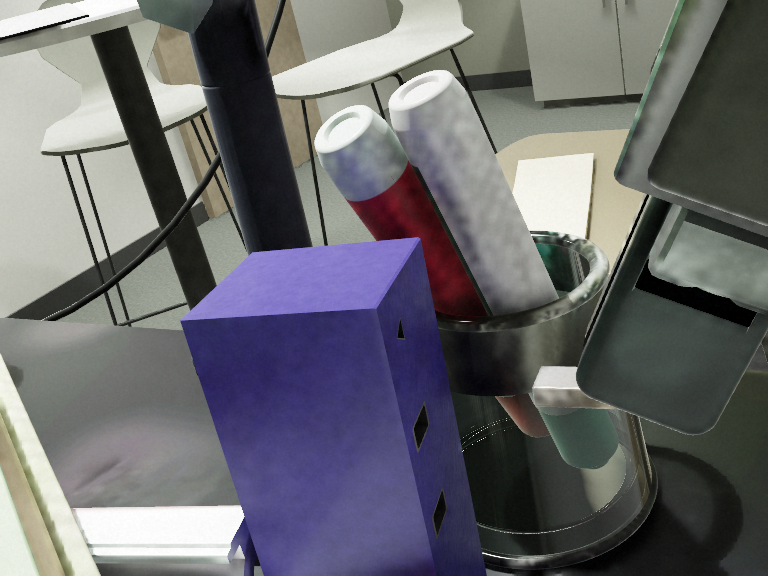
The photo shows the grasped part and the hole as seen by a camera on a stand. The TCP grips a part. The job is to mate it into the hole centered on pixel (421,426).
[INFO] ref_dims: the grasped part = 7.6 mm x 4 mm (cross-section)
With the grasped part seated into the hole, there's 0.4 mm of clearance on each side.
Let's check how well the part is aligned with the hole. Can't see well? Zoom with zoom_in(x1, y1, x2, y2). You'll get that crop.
zoom_in(350, 240, 610, 500)
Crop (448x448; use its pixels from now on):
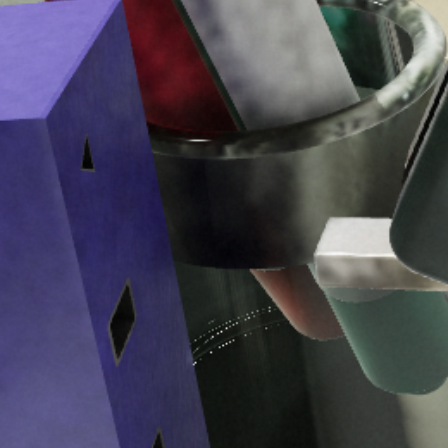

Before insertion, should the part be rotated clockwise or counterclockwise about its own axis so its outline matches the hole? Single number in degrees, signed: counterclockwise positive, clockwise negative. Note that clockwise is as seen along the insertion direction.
-0.1

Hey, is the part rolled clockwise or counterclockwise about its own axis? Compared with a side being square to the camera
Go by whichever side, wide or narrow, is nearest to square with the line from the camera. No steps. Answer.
Counterclockwise

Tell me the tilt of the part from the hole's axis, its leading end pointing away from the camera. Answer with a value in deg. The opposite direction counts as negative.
3.8

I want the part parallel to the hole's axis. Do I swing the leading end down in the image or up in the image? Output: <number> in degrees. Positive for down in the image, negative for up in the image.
3.5

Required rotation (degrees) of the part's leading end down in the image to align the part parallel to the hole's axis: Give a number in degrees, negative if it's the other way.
3.5

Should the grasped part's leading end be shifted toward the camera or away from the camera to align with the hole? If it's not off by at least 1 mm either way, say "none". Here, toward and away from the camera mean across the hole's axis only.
Away

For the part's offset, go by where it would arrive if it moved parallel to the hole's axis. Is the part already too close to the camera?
Yes
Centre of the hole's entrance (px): (122, 321)
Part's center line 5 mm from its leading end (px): (372, 252)
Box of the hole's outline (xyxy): [109, 282, 135, 361]
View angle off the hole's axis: 72.8°
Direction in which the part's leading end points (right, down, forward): [-0.92, 0.02, 0.40]
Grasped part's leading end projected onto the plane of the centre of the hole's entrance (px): (103, 257)
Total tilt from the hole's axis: 5.2°
